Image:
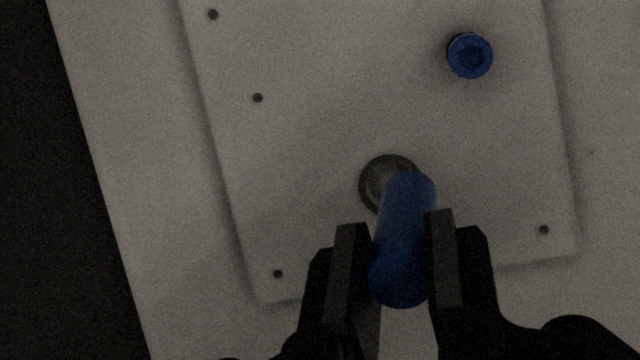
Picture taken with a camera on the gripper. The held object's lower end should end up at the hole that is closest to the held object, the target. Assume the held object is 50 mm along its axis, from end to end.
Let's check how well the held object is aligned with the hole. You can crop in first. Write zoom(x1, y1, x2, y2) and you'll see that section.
zoom(290, 90, 510, 310)
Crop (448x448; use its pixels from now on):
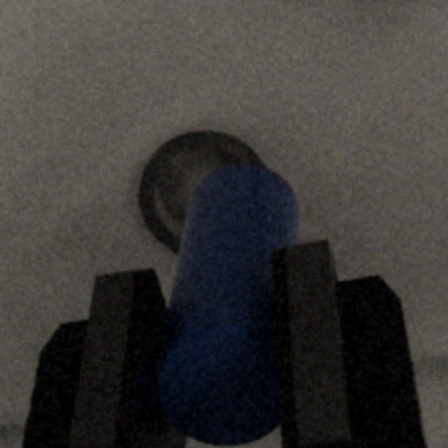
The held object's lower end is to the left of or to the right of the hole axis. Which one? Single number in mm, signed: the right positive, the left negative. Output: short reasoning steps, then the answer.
Leading end at (243, 212), hole at (205, 196)
Gap along the axis ≈ 25.5 mm
Pushed straight in, it lands at (247, 171)
Its miss has a component of 40.9 px to the right
Scale that way ≈ 6.25 px/mm
Offset = 40.9 / 6.25 = 6.5 mm
Answer: 6.5
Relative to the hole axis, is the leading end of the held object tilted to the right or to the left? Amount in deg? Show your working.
Leading end at (243, 212)
50 mm back along its center line: (228, 384)
If it were straight, that would be at (233, 328)
The difference has a component of 3.3 px to the left
At about 8.82 px/mm, that's 3.3 / 8.82 = 0.4 mm
Its tail end leans asin(0.4 / 50) = 0° that way
Answer: 0°
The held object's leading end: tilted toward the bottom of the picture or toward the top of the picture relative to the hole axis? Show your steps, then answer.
Leading end at (243, 212)
50 mm back along its center line: (228, 384)
If it were straight, that would be at (233, 328)
The difference has a component of 57.8 px toward the bottom of the picture
At about 8.25 px/mm, that's 57.8 / 8.25 = 7.0 mm
Its tail end leans asin(7.0 / 50) = 8° that way, so its leading end points toward the top of the picture
Answer: Up
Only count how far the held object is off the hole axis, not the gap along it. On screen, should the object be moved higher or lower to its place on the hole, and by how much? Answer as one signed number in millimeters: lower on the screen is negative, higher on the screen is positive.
-4.5 mm
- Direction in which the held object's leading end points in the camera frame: [0.14, -0.38, 0.91]
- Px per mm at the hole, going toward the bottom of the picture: 6.0
